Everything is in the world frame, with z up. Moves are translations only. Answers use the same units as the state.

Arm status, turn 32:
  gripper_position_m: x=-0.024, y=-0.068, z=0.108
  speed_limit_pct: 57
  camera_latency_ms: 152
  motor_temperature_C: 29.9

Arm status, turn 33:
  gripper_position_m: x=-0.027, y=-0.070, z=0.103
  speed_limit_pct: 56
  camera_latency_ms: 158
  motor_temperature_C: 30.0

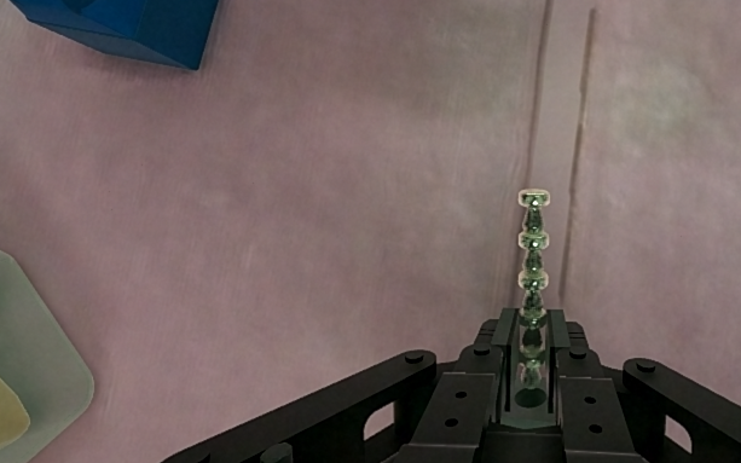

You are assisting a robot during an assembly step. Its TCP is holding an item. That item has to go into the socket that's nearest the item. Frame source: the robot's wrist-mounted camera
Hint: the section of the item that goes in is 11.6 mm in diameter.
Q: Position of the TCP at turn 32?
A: x=-0.024, y=-0.068, z=0.108
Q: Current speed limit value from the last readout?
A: 56%
